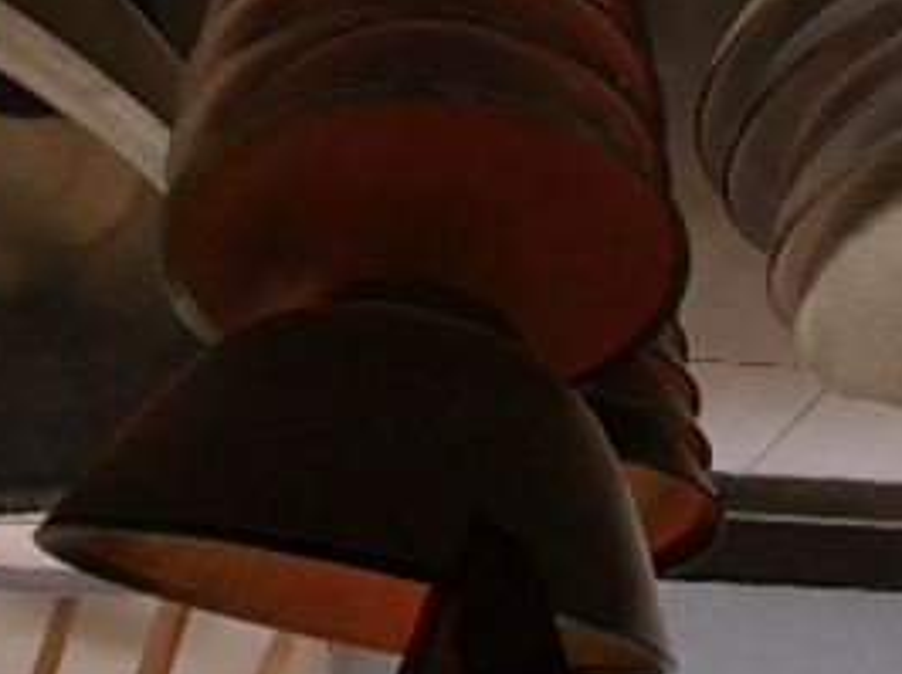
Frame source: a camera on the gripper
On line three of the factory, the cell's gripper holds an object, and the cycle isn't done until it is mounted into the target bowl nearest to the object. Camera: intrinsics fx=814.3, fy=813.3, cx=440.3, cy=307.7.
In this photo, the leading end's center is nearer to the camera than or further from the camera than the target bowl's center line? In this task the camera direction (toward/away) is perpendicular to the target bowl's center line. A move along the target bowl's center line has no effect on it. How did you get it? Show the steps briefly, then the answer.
Leading end at [423, 334], target bowl at [422, 294]
Gap along the axis ≈ 7.5 mm
Pushed straight in, it lands at [424, 308]
Its miss has a component of 13.7 px further from the camera
Scale that way ≈ 2.45 px/mm
Offset = 13.7 / 2.45 = 5.6 mm
Final answer: further

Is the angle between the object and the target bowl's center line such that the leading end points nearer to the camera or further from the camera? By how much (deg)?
nearer, 6°

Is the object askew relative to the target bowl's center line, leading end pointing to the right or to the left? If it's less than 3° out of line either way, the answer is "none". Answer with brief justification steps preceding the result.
Leading end at [423, 334]
50 mm back along its center line: [374, 543]
If it were straight, that would be at [417, 540]
The difference has a component of 42.6 px to the left
At about 4.89 px/mm, that's 42.6 / 4.89 = 8.7 mm
Its back end leans asin(8.7 / 50) = 10° that way, so its leading end points to the right
Final answer: right
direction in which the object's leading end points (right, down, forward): [0.19, -0.85, 0.49]
